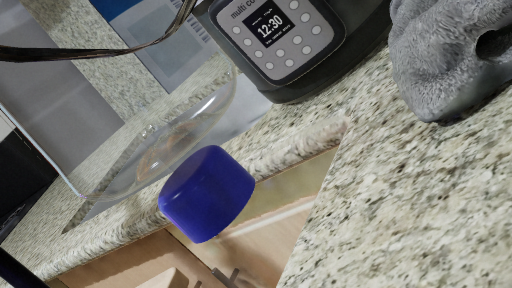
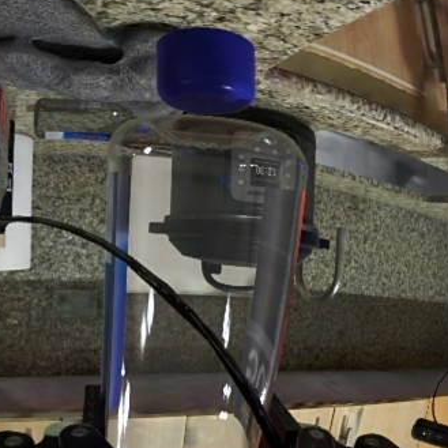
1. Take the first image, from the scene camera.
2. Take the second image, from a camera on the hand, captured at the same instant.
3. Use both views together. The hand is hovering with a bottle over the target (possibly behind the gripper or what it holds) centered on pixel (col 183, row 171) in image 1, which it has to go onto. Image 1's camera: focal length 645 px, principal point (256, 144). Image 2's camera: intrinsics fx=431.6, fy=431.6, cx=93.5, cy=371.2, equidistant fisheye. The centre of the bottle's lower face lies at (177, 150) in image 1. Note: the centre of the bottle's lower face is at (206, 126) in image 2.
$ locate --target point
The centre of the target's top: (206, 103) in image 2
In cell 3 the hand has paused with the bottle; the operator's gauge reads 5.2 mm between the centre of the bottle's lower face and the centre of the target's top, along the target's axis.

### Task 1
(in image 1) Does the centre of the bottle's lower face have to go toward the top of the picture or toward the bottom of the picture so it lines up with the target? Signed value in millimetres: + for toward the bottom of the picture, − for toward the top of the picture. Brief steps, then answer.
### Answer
Leading end at (177, 150), target at (183, 171)
Gap along the axis ≈ 5.2 mm
Pushed straight on, it lands at (188, 159)
Its miss has a component of 12.1 px toward the top of the picture
Scale that way ≈ 2.86 px/mm
Offset = 12.1 / 2.86 = 4.2 mm
Final answer: 4.2

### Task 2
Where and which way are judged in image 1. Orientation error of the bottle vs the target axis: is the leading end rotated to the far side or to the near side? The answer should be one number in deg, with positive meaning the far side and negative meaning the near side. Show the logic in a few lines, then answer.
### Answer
If it were straight, the bottle would be seen about 78° from end-on
It's seen about 84° from end-on
Its tail end leans 84 - 78 = 6° to the far side, so its leading end points to the near side
Final answer: -6

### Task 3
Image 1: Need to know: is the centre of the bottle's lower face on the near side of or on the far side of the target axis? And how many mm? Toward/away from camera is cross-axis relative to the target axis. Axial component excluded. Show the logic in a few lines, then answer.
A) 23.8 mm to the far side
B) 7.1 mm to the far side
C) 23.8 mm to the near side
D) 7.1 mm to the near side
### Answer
Image 1: leading end at (177, 150), target at (183, 171)
Image 2: leading end at (206, 126), target at (206, 103)
Let g be the gap along the axis, d the offset away from image 1's camera, and s the offset downward in image 1
s ≈ -4.2 mm
In image 1 it looks 6.7 mm out along the axis: 0.97 g + 0.24 d = 6.7
In image 2 it looks 0.0 mm across the axis (right is positive): 0.51 d + 0.86 s = 0.0
Solving: g = 5.2 mm, d = 7.1 mm
Final answer: B
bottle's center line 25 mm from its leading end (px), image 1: (130, 95)
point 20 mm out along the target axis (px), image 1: (141, 132)
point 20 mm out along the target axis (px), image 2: (205, 164)
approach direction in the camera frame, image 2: [0.03, -0.95, -0.30]
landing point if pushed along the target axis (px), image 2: (206, 111)

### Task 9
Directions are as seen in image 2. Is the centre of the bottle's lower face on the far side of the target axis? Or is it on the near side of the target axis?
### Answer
far side

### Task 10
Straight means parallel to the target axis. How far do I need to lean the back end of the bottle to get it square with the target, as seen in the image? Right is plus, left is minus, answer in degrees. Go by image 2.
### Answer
2°

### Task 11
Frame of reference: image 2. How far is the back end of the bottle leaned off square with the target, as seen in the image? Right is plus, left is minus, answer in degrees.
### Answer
-2°
